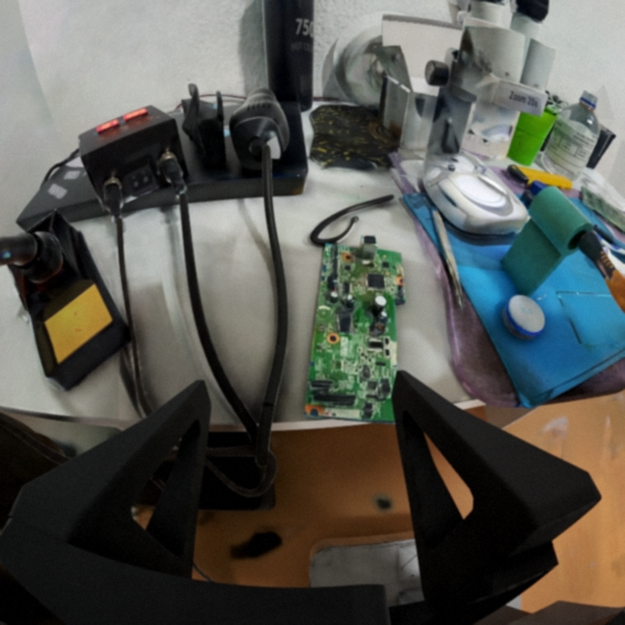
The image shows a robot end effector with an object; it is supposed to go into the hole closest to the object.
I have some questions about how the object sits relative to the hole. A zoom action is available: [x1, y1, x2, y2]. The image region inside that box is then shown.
[485, 170, 625, 310]
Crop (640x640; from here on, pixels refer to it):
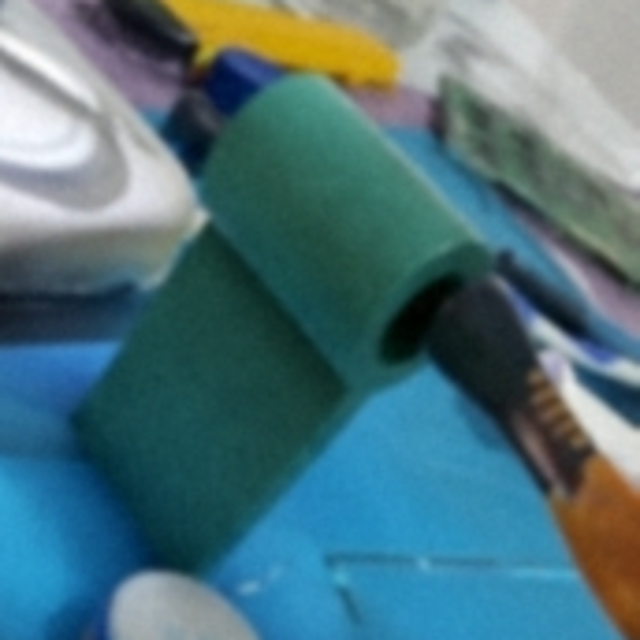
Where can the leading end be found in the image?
[455, 309]
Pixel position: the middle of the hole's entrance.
[423, 320]
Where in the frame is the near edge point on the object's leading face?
[442, 293]
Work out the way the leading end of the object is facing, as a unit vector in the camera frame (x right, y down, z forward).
[-0.17, -0.82, 0.54]
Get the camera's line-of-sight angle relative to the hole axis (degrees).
68.3 degrees
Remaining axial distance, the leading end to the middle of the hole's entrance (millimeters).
4.6 mm
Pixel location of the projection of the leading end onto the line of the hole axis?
[440, 341]
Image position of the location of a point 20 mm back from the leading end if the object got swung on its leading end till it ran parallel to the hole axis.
[532, 404]
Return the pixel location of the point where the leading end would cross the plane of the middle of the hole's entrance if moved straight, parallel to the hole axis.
[437, 288]
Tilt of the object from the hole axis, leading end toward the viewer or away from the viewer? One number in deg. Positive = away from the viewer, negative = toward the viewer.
+1.1
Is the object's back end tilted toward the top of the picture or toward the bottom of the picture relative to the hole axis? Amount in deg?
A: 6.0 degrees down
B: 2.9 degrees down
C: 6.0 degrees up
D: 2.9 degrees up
B
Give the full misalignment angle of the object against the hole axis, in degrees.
3.1 degrees
